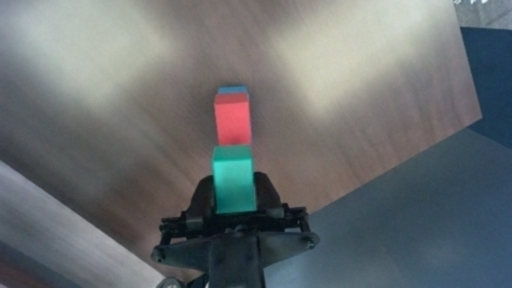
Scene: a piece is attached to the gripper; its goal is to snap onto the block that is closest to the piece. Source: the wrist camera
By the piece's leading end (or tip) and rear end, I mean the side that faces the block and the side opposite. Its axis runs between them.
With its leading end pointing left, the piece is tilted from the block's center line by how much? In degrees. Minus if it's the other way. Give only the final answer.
-0.4

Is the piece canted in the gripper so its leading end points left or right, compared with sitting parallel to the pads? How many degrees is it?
0.1° right

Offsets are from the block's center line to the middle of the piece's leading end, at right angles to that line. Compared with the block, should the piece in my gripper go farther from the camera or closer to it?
It should go closer to the camera.

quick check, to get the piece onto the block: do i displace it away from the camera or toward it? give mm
toward the camera, 30.7 mm

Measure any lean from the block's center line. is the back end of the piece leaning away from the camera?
no

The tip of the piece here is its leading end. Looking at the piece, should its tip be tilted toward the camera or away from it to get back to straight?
toward
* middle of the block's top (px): [234, 135]
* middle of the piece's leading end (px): [234, 176]
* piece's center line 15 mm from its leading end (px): [234, 185]
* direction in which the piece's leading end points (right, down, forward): [-0.08, -0.38, 0.92]
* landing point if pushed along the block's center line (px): [234, 165]
